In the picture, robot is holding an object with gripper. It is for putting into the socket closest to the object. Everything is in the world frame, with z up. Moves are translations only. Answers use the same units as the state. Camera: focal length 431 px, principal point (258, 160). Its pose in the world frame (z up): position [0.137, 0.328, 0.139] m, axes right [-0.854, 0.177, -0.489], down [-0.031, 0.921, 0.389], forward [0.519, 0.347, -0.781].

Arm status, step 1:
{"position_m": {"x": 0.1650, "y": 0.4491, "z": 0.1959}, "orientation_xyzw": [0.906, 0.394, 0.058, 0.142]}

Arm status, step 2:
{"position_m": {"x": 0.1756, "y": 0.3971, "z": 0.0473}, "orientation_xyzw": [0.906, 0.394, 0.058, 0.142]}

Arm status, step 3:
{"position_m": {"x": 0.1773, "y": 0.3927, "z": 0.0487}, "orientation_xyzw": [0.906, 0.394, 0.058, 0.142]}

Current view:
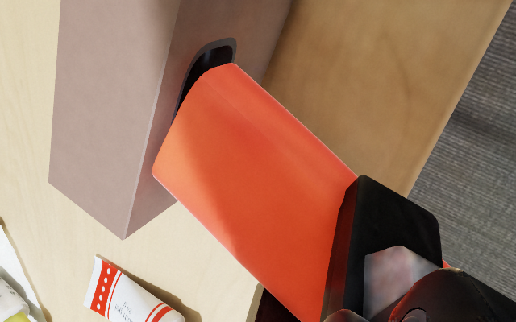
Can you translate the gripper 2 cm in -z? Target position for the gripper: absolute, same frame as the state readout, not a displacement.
{"x": 0.1773, "y": 0.3927, "z": 0.0287}
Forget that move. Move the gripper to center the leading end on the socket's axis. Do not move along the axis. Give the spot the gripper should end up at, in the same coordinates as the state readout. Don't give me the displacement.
{"x": 0.1786, "y": 0.3946, "z": 0.0401}
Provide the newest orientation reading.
[0.906, 0.394, 0.058, 0.142]
